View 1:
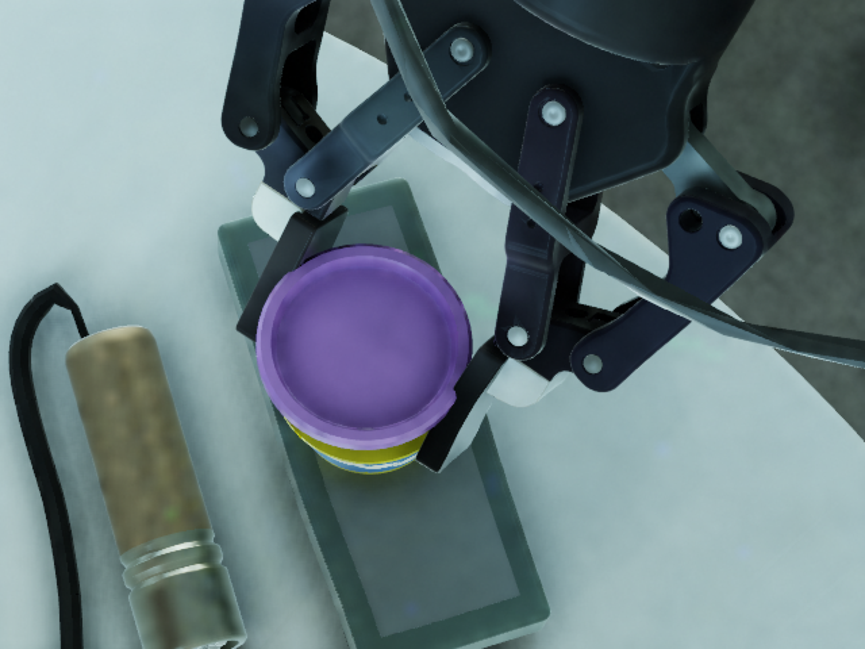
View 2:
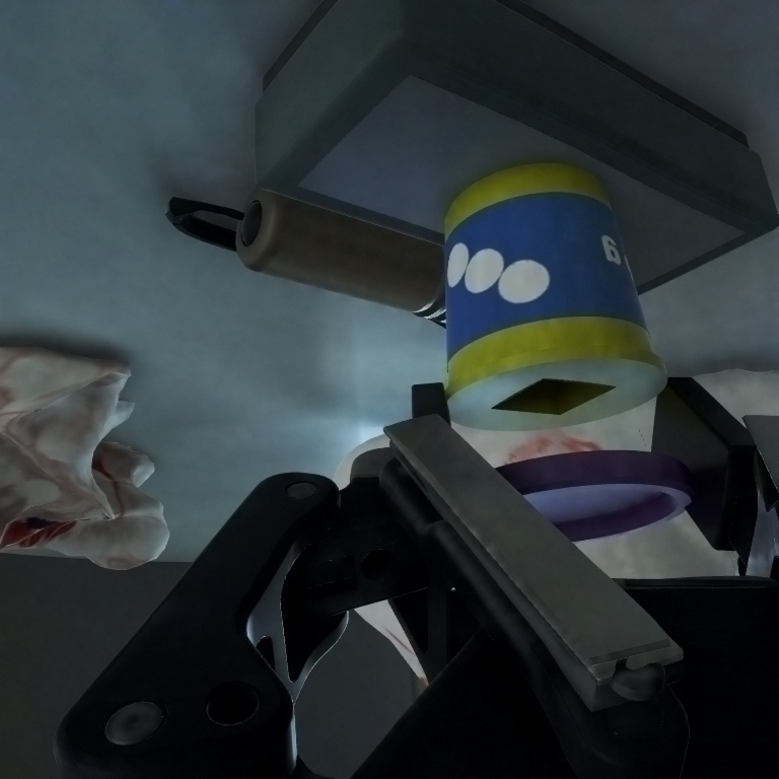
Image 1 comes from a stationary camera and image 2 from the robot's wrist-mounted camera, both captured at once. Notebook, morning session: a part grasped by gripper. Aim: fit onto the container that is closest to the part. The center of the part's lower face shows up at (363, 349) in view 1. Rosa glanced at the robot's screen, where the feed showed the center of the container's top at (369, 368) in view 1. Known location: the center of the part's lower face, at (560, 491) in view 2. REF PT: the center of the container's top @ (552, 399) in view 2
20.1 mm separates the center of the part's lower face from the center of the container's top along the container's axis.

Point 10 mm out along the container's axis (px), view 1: (369, 359)
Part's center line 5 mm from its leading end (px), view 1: (364, 343)
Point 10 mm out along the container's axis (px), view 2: (559, 443)
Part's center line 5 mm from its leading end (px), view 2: (564, 515)
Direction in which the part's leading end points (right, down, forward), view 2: [-0.07, -0.91, 0.41]
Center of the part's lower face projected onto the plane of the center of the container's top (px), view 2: (547, 401)
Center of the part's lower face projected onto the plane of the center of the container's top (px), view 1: (363, 369)
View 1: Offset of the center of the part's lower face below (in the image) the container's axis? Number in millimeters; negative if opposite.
0.1
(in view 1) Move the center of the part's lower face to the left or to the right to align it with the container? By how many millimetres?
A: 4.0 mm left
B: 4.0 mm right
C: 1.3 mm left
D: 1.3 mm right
D
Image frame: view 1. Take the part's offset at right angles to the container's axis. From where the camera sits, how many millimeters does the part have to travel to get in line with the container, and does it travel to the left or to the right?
1.3 mm, to the right
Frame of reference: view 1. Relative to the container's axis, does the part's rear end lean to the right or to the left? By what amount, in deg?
Right, 3 degrees
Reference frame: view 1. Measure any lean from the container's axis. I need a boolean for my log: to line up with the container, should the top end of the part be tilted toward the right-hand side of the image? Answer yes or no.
no
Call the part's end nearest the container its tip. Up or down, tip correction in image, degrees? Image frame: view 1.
Up 4°
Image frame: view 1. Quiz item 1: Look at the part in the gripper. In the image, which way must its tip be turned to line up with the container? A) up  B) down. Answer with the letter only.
A
